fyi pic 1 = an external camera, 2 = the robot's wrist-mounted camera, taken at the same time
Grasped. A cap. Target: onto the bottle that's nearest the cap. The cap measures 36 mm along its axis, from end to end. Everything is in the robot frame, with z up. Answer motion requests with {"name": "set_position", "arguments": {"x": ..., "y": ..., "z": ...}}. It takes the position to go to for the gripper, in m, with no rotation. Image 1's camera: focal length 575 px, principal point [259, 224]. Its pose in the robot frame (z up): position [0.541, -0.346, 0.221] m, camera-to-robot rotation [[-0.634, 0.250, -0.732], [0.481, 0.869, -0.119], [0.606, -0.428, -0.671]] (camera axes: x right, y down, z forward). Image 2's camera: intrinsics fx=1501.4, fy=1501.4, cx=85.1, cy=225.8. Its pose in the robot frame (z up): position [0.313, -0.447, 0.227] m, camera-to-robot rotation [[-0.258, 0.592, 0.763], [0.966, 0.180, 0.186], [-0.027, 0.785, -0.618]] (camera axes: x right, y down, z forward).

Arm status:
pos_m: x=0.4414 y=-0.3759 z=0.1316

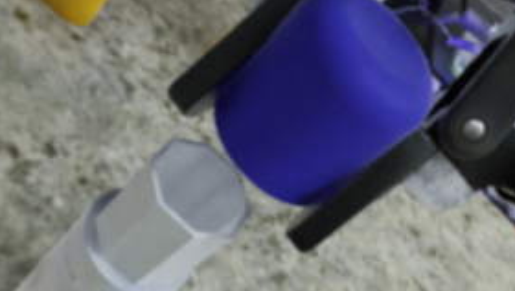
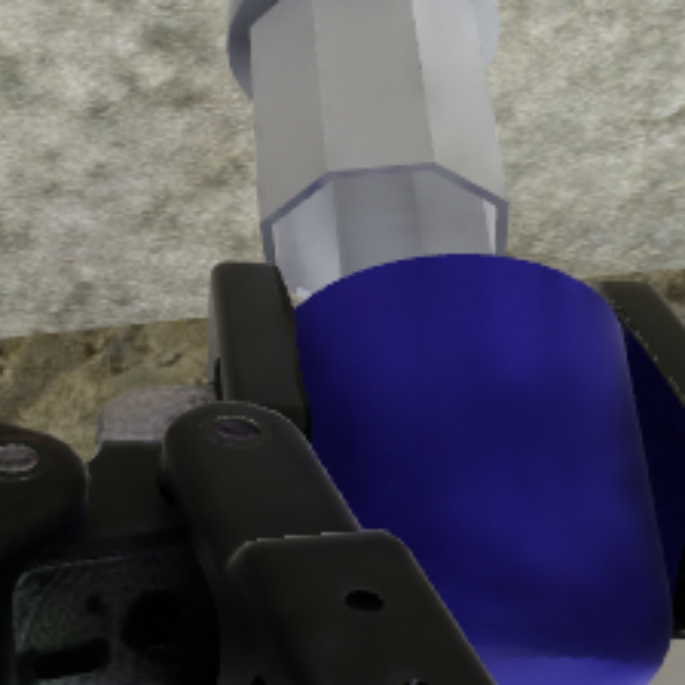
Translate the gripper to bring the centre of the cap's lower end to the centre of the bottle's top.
{"name": "set_position", "arguments": {"x": 0.4501, "y": -0.3766, "z": 0.1103}}

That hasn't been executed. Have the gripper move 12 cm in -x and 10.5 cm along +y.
{"name": "set_position", "arguments": {"x": 0.3214, "y": -0.2709, "z": 0.1316}}
